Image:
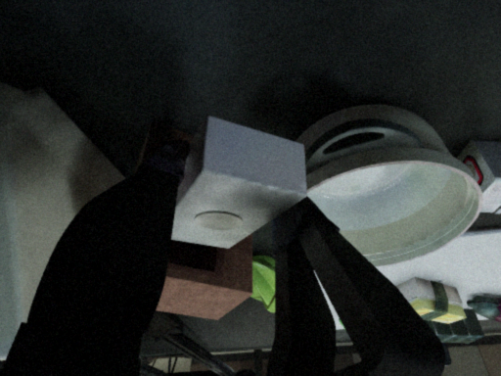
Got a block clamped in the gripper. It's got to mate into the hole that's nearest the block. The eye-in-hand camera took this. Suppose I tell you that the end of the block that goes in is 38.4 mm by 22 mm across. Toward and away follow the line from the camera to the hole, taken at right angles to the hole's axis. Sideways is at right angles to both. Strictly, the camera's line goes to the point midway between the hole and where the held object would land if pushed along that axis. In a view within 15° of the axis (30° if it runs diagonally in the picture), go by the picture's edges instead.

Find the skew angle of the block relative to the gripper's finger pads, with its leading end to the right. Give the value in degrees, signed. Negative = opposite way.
1

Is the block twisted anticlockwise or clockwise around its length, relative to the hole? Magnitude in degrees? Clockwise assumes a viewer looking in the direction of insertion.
anticlockwise, 4°

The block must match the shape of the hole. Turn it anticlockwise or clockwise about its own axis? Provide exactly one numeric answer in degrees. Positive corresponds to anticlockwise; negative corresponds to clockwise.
-4

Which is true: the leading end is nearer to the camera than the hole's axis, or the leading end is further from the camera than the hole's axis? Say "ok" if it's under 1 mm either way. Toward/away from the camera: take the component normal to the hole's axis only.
further

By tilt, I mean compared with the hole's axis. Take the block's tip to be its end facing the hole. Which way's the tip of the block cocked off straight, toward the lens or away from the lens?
Away

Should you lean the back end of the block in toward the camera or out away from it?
away

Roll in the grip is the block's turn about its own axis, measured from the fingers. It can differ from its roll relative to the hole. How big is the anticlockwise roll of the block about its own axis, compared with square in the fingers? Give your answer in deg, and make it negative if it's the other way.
7
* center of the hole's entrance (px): (181, 243)
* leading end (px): (195, 222)
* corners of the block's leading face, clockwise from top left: (160, 195), (231, 209), (229, 249), (153, 237)
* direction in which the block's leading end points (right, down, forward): [-0.43, 0.39, 0.81]
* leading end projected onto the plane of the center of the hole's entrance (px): (184, 238)
